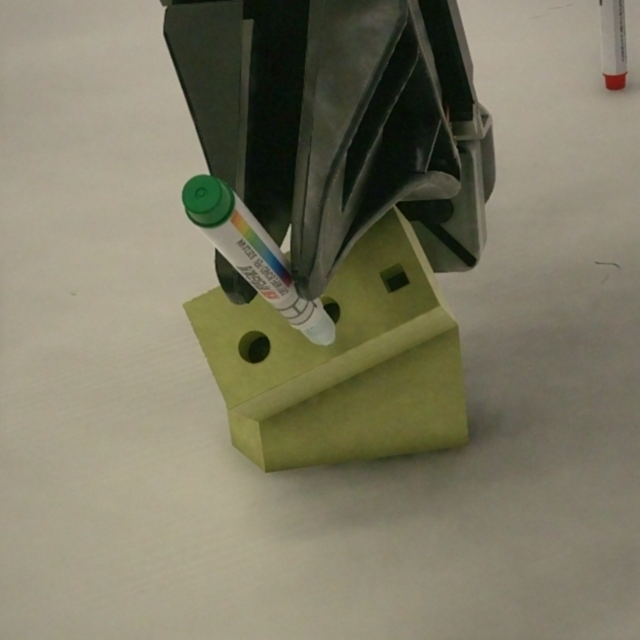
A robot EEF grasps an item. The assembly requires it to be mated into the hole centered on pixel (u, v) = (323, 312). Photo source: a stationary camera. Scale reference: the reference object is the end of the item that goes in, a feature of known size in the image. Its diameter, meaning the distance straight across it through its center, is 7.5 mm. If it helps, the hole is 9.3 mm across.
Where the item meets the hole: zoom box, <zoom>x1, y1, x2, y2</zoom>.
<zoom>260, 280, 410, 430</zoom>
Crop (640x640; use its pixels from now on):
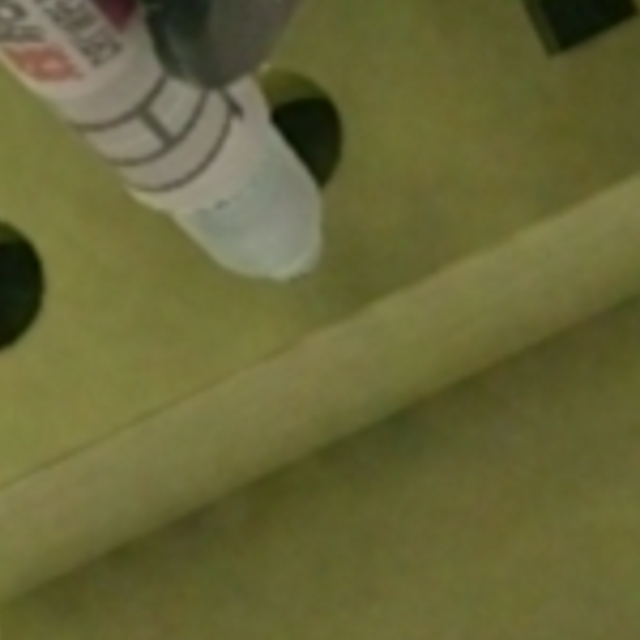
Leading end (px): (300, 261)
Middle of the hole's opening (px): (272, 139)
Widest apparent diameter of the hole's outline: 144 px
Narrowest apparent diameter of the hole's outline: 138 px
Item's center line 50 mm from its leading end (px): (127, 64)
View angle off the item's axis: 18°
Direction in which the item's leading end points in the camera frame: [0.21, 0.24, 0.95]
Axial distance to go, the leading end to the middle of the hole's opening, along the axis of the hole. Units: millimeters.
Hard to tell from nearly end-on: about 0 to 49 mm. A side view would help.
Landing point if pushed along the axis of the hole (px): (306, 265)
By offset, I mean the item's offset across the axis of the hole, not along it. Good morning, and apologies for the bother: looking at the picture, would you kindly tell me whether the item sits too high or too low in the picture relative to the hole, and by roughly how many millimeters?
Too low, by 8 mm
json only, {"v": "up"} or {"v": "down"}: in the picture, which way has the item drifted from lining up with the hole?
{"v": "down"}
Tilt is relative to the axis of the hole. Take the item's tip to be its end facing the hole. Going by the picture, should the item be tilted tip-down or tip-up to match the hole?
tip-up
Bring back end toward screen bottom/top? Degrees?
Toward screen bottom, 6°
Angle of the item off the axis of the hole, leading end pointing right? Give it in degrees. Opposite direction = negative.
0
